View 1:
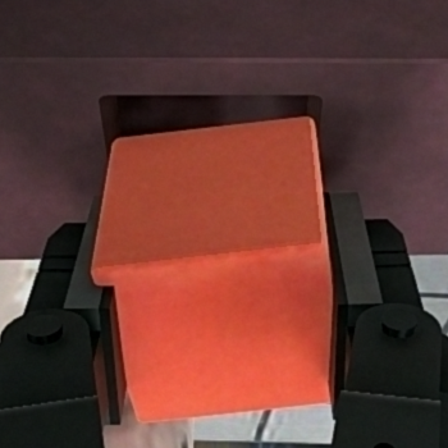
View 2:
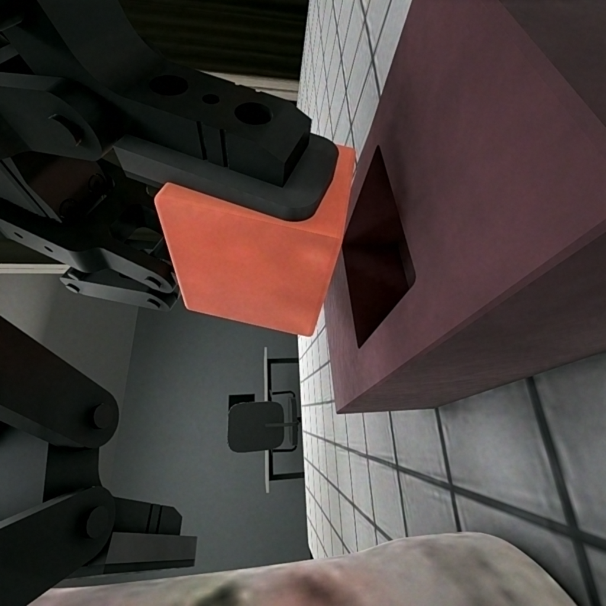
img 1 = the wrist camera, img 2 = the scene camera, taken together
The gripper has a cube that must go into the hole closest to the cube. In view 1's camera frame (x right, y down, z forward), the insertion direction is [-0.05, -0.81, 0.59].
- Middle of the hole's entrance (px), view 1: (212, 165)
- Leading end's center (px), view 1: (227, 204)
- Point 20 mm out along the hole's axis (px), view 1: (212, 253)
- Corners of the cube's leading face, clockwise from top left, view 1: (111, 135), (313, 112), (331, 266), (151, 285)
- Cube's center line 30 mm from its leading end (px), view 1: (225, 319)
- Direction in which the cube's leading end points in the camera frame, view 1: [-0.05, -0.62, 0.78]
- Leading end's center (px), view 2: (334, 247)
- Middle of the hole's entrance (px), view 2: (367, 256)
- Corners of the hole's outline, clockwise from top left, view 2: (378, 141), (417, 279), (358, 350), (341, 243)
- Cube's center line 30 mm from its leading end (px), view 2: (220, 221)
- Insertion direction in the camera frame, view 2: [0.99, -0.01, 0.14]
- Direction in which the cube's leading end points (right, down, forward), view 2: [0.97, 0.22, 0.00]
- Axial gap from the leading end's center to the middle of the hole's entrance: 9.6 mm
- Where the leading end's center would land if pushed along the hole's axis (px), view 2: (369, 248)
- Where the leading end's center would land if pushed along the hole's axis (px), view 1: (226, 163)
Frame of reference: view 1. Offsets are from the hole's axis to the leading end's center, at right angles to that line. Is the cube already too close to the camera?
Yes
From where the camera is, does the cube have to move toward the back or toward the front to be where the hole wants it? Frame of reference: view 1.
back
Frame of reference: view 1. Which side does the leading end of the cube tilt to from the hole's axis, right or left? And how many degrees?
Right, 1°
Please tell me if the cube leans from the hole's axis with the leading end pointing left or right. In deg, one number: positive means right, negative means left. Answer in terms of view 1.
1
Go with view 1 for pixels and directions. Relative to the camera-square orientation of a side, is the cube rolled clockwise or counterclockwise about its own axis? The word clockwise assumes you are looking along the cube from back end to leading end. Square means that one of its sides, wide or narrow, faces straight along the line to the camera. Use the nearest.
Counterclockwise
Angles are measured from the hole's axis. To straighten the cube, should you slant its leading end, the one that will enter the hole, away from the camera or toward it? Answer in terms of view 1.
toward
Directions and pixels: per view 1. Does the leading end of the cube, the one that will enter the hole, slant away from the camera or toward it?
away
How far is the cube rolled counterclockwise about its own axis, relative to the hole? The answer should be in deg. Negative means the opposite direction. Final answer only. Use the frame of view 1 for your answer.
9
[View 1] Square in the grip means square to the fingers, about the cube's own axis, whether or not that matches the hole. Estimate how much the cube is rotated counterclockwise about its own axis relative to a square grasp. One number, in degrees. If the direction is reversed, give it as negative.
7
